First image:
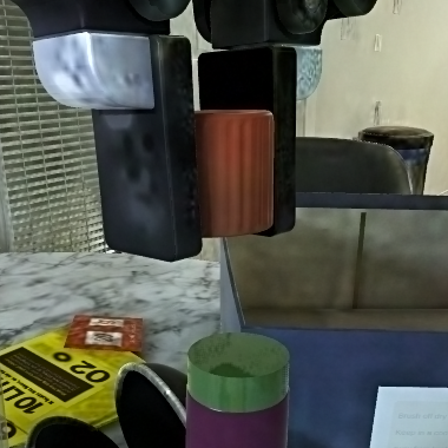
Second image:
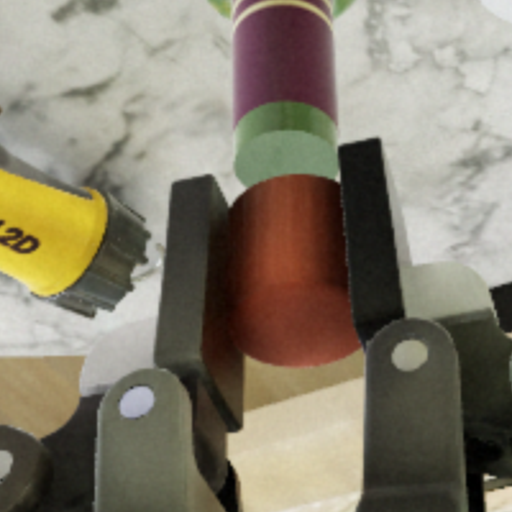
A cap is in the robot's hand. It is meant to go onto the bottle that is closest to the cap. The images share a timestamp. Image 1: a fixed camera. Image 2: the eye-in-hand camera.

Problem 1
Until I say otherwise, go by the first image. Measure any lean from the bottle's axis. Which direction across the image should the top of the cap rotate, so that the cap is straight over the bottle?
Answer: Right
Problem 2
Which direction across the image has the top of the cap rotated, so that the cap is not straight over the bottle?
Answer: Left
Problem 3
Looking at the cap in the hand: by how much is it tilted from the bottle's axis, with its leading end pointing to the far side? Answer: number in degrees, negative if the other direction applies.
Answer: -3
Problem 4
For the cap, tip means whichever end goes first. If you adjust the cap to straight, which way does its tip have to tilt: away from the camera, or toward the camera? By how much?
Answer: Away from the camera, 3 degrees
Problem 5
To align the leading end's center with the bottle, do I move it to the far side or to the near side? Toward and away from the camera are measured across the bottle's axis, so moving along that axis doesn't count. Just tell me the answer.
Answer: near side
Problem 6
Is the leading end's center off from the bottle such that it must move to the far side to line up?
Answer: no
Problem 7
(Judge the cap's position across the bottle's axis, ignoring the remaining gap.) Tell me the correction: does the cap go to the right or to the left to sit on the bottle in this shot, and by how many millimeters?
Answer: To the right, 5.3 millimeters
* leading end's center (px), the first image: [213, 225]
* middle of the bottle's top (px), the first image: [238, 353]
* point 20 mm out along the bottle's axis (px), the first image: [240, 257]
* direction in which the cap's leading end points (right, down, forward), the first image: [0.02, 0.94, 0.35]
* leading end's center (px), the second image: [297, 221]
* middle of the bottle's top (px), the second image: [286, 166]
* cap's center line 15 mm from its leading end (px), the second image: [300, 292]
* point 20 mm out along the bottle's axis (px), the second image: [289, 249]
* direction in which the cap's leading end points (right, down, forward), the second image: [-0.07, -0.70, 0.71]
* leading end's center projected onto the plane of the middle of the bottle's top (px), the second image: [294, 122]
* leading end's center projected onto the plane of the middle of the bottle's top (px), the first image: [213, 330]
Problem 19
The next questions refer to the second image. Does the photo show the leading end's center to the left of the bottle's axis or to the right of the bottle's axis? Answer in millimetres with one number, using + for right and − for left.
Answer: 1.6
